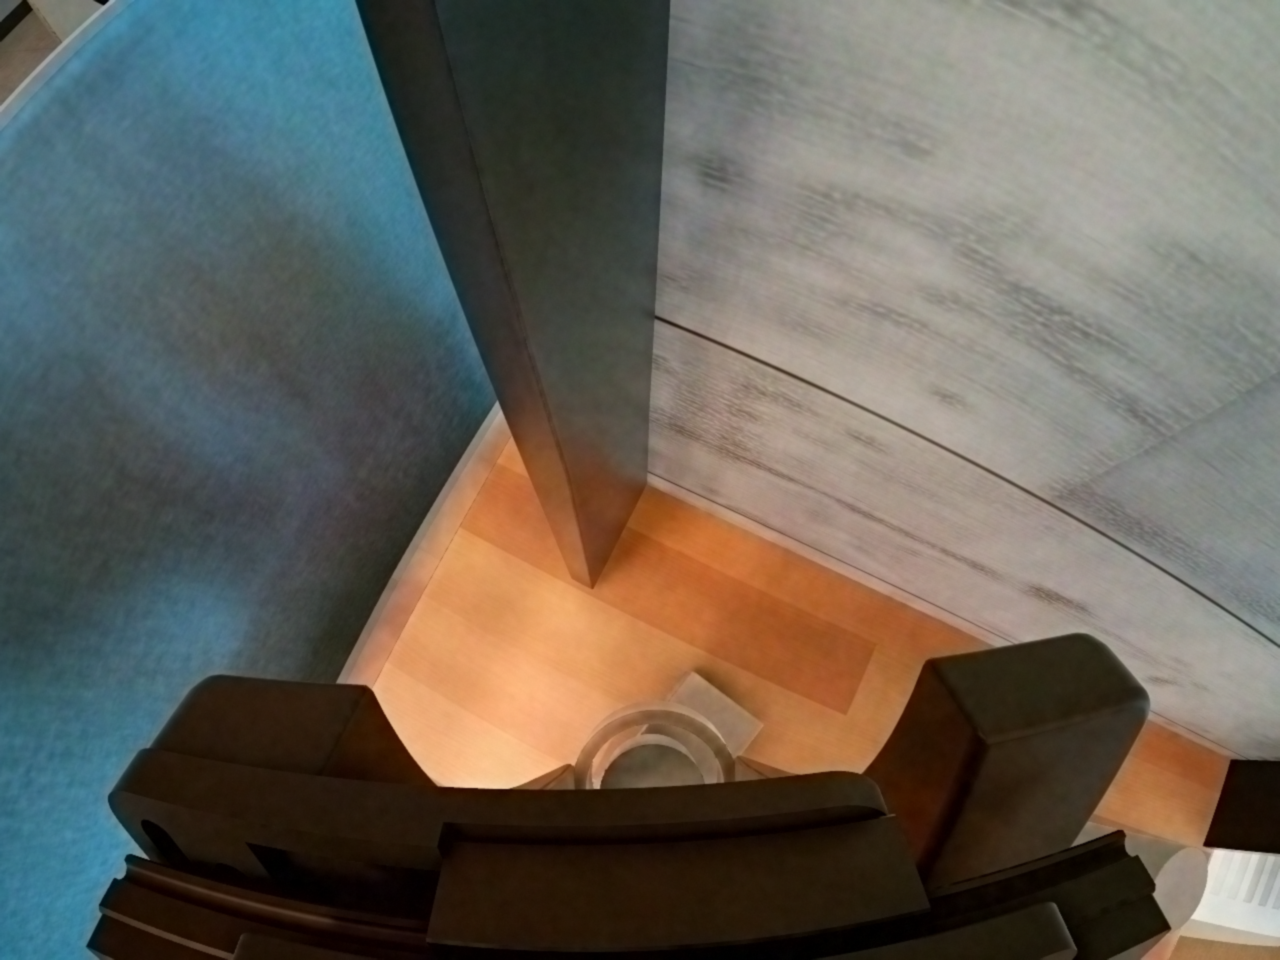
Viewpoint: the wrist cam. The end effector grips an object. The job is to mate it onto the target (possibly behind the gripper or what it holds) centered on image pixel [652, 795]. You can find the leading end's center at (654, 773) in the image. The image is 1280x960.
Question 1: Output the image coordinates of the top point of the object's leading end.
(654, 700)

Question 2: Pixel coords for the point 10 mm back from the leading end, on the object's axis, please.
(655, 783)

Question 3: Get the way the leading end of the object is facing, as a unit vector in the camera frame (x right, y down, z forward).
[0.01, 0.20, 0.98]

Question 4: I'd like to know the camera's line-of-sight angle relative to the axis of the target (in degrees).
11

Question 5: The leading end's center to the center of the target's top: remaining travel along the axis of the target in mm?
Unclear when looking along the axis: probably 0 to 10 mm. A look from the side would settle it.

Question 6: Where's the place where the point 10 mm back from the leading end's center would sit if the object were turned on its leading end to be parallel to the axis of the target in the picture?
(655, 780)

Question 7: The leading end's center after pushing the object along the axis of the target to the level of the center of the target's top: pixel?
(654, 771)

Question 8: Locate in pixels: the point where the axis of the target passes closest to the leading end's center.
(652, 798)

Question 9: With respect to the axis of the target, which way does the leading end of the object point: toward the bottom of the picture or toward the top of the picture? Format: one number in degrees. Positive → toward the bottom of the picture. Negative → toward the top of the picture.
-6

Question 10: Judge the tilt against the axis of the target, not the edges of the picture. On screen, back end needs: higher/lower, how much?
Higher, 6°

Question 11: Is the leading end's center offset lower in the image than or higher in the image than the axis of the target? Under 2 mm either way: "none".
Higher

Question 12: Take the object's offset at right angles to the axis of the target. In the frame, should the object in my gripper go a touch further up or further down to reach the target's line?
down
